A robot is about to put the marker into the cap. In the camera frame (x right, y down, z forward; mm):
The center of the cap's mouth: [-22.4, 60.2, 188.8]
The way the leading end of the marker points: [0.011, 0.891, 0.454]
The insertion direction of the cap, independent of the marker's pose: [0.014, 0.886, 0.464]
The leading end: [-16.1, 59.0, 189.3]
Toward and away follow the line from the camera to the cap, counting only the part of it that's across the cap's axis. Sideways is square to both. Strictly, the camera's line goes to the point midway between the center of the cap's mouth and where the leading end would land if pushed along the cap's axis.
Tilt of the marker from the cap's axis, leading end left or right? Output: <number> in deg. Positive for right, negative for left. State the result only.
0
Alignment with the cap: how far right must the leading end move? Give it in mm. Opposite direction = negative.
-6
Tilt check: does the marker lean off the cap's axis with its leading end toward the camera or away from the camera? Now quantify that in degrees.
Toward, 1 deg
